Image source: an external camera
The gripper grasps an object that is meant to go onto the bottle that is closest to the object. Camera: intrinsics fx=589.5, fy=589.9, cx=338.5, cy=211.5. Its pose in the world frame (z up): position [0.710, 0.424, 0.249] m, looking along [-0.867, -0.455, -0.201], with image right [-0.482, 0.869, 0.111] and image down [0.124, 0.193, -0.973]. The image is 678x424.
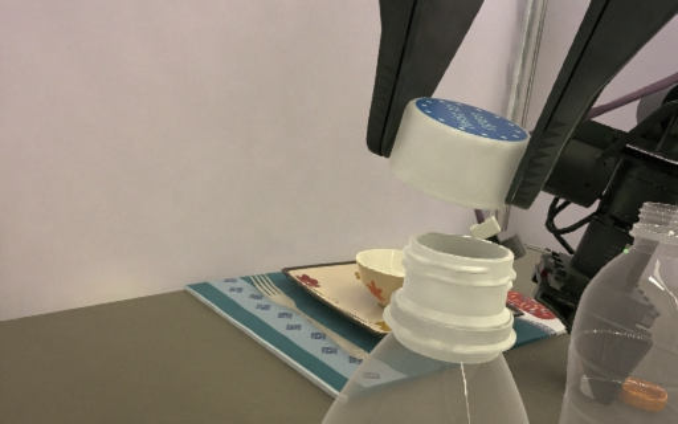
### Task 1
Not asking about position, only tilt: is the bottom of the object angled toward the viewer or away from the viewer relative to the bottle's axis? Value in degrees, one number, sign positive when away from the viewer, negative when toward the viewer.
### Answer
12
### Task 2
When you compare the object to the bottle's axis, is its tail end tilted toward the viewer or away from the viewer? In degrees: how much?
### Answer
12 degrees toward
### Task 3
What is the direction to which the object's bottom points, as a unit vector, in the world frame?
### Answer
[-0.15, -0.23, -0.96]
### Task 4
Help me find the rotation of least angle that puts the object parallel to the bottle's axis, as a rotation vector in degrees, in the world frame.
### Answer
[13, -9, 0]
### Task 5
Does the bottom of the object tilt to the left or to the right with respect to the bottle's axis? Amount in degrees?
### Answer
10 degrees left
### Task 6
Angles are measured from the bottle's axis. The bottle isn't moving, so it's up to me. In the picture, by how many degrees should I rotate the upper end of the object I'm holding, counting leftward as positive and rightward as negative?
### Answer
10°
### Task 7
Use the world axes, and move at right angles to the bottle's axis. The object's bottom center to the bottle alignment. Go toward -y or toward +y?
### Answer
+y
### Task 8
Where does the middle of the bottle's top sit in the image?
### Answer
(461, 244)
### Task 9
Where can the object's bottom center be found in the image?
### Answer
(449, 179)
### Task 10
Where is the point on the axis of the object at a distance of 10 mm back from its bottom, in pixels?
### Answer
(462, 140)
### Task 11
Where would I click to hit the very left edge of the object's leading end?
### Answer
(388, 160)
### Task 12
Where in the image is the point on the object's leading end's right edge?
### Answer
(511, 199)
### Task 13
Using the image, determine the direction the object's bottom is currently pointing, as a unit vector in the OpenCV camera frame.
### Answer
[-0.23, 0.87, 0.43]
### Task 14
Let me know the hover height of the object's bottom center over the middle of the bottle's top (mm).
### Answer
15.1
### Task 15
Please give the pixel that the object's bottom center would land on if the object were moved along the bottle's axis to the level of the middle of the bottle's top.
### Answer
(440, 240)
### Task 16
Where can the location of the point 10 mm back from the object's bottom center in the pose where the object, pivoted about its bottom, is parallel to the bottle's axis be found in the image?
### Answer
(455, 137)
